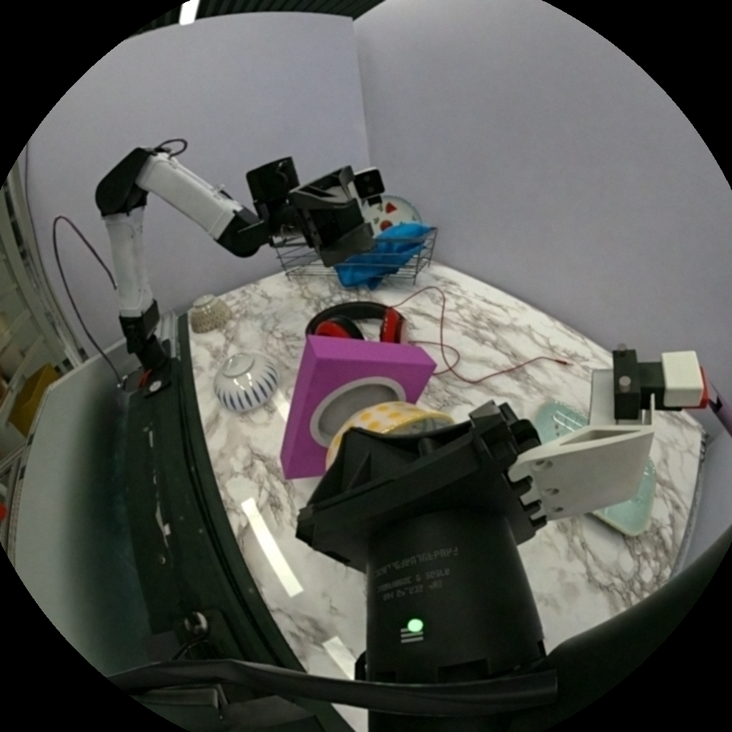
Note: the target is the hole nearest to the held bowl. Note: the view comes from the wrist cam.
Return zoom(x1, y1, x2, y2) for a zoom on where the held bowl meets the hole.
zoom(270, 350, 410, 490)
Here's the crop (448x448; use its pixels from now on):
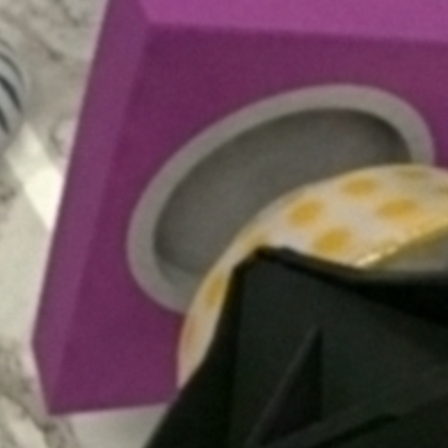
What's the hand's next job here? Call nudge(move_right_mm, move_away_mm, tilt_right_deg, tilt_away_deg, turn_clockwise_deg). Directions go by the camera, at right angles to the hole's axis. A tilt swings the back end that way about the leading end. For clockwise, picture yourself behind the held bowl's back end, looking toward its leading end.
nudge(0.0, -12.7, -6, 1, 0)
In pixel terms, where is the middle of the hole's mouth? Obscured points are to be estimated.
(287, 215)
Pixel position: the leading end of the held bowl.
(305, 249)
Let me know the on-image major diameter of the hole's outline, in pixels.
279 px
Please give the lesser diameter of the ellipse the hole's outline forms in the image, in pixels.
169 px
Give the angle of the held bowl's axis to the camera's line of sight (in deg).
55 deg
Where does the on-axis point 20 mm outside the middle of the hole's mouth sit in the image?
(315, 269)
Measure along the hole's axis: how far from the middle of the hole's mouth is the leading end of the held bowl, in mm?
4.2 mm
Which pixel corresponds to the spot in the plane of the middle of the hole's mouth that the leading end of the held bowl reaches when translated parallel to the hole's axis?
(299, 238)
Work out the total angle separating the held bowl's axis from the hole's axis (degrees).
6 deg
